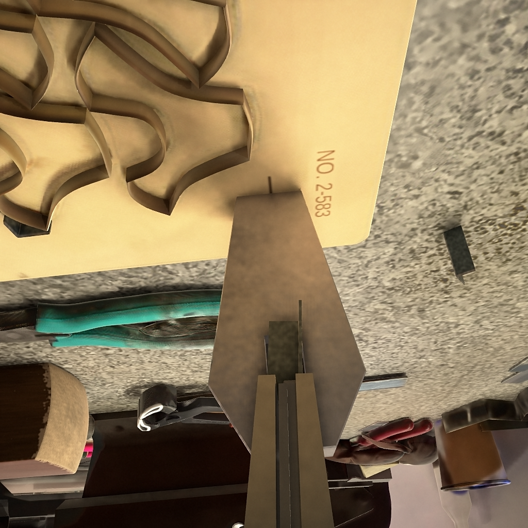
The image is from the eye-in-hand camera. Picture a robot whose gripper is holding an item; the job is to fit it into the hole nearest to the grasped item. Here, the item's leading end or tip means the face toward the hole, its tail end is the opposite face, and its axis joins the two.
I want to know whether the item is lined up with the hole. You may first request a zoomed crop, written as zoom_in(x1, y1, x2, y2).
zoom_in(180, 230, 400, 450)
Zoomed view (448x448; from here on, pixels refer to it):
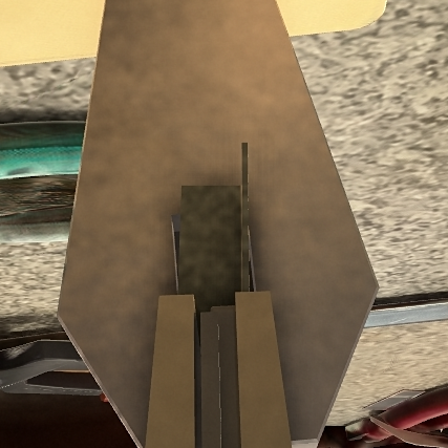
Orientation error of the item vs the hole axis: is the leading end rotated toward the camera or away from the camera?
toward
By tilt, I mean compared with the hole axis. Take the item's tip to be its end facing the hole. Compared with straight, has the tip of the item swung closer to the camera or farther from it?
closer
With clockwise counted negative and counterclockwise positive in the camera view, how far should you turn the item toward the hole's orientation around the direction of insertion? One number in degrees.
+6°
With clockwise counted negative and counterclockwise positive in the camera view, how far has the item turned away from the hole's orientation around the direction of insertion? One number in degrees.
-6°
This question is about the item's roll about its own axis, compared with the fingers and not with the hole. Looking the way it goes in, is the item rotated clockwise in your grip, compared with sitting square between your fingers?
Yes
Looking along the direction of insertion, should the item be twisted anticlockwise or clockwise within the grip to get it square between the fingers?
anticlockwise
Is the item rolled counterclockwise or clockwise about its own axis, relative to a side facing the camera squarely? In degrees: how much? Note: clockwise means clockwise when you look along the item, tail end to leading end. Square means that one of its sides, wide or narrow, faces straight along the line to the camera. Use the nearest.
clockwise, 5°
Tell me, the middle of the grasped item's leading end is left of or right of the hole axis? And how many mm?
left, 0.2 mm
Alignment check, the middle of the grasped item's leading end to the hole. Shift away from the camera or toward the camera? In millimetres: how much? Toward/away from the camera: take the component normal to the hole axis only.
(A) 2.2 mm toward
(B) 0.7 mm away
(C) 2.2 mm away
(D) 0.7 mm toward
A
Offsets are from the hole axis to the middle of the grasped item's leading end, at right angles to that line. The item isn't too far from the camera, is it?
Yes, it is.
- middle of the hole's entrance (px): (217, 300)
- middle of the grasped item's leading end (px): (213, 268)
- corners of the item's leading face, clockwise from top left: (181, 188), (248, 188), (249, 358), (175, 358)
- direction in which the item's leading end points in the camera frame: [0.07, 0.60, 0.80]
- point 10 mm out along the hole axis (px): (215, 279)
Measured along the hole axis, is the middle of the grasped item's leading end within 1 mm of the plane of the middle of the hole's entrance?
no
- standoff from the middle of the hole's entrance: 7.5 mm
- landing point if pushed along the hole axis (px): (215, 285)
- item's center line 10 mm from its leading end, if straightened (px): (211, 243)
